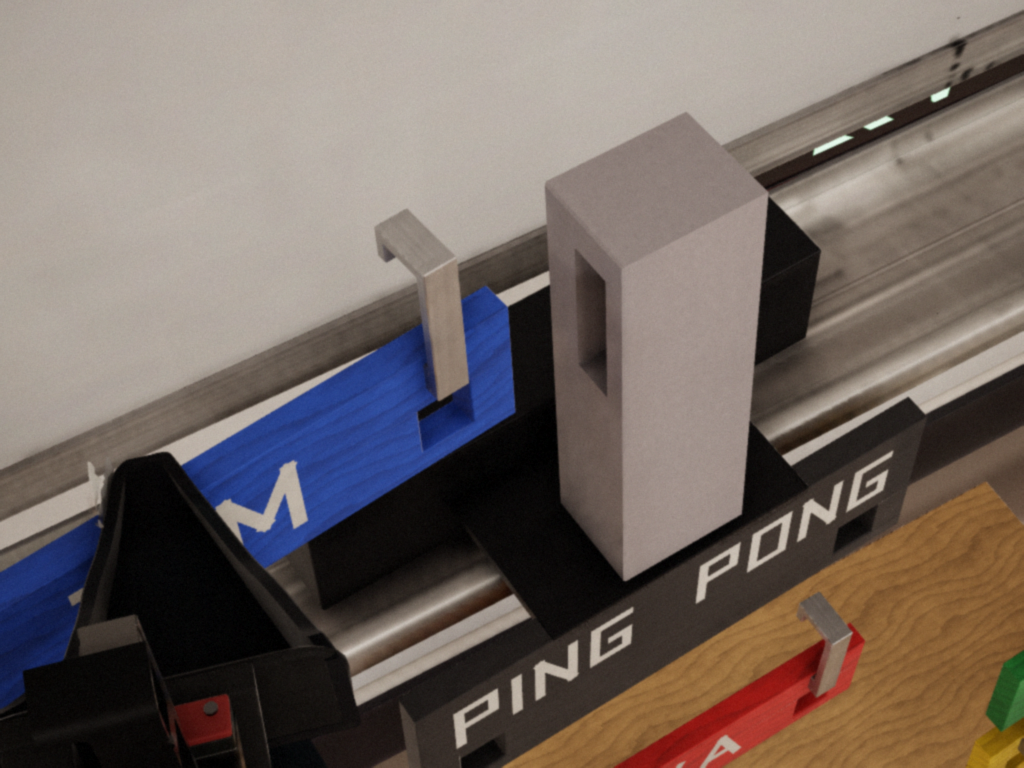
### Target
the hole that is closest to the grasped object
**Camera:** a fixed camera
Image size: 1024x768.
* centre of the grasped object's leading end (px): (501, 350)
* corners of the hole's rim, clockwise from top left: (574, 247), (605, 281), (607, 397), (578, 364)
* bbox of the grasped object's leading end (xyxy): [485, 284, 516, 412]
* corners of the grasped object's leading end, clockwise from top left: (485, 284), (508, 306), (516, 412), (494, 390)
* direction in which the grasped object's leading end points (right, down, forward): [0.80, -0.49, 0.35]
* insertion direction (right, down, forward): [0.84, -0.45, 0.30]
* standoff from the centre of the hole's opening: 19 mm
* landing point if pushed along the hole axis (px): (576, 311)
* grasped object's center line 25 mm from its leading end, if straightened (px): (401, 402)

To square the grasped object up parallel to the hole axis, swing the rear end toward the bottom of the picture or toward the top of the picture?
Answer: up

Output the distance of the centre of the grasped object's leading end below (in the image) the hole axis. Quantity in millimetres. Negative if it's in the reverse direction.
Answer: -4

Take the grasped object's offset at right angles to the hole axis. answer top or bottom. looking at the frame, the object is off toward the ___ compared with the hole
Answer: top

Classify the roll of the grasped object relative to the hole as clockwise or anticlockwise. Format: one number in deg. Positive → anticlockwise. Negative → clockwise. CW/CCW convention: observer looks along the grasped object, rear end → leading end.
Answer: 0

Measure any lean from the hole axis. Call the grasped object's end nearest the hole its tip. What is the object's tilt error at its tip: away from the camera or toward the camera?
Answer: The tip is off by 3° away from the camera.

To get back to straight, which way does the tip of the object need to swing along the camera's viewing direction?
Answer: Toward the camera

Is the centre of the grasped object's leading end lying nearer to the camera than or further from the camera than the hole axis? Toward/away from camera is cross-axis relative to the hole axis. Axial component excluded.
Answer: further

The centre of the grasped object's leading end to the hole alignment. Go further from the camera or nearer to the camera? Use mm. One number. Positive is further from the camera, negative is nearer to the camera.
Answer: -5
